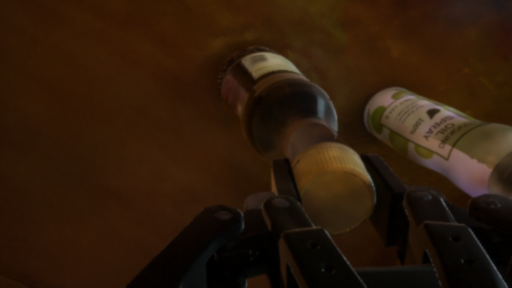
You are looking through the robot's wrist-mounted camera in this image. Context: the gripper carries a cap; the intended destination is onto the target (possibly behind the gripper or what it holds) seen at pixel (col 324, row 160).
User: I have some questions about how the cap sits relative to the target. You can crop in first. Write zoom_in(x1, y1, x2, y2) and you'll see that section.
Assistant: zoom_in(240, 70, 400, 230)
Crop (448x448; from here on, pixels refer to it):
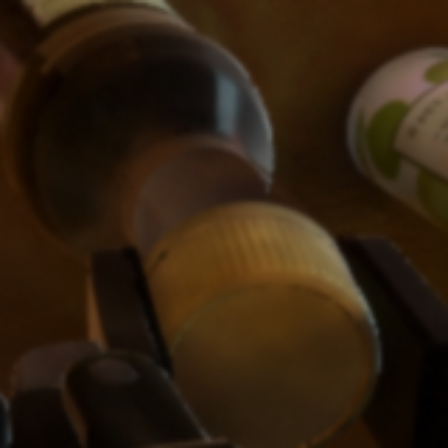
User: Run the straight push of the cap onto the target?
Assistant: Not yet. Tilt the cap's tail end 9° to the right and 7° toward the top of the picture, pivoting on its leading end. Shift the cap 4.5 mm to the right and 2.2 mm toward the top of the picture. Then push it straight on.
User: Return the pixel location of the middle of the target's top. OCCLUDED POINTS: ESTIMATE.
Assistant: (236, 252)
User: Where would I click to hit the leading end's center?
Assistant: (239, 301)
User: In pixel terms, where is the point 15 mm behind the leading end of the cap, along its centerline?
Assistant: (258, 356)
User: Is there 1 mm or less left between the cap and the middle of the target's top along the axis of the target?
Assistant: no
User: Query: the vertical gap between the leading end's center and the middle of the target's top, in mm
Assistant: 14.4
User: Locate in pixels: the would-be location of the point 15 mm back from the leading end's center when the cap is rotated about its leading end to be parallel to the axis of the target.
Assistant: (275, 343)
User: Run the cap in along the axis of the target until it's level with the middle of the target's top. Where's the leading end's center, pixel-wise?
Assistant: (209, 266)
